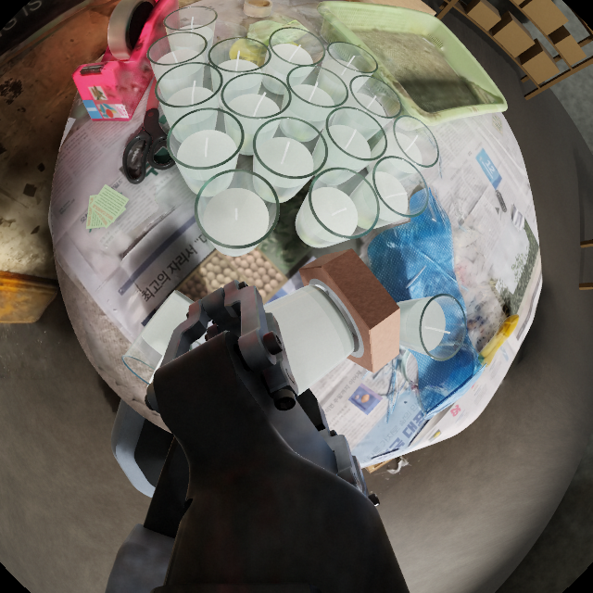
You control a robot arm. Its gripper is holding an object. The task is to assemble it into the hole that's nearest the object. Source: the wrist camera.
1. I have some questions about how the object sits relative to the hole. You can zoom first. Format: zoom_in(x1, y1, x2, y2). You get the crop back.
zoom_in(270, 200, 440, 370)
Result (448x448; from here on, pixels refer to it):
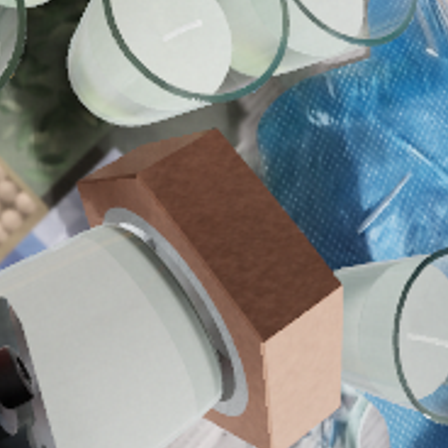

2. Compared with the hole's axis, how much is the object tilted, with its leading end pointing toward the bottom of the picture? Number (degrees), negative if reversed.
0

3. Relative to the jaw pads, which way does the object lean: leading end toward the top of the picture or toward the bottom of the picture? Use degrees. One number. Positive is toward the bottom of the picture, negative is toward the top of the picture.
0

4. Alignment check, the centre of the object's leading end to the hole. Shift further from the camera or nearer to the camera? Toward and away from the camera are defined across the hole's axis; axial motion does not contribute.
further

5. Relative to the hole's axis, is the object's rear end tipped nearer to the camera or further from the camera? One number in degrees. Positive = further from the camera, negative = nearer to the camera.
1
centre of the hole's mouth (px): (170,314)
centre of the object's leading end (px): (162,311)
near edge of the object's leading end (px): (190,293)
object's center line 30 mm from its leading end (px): (62,375)
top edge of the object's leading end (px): (106,224)
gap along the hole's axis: 9.3 mm
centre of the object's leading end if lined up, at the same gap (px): (144,331)
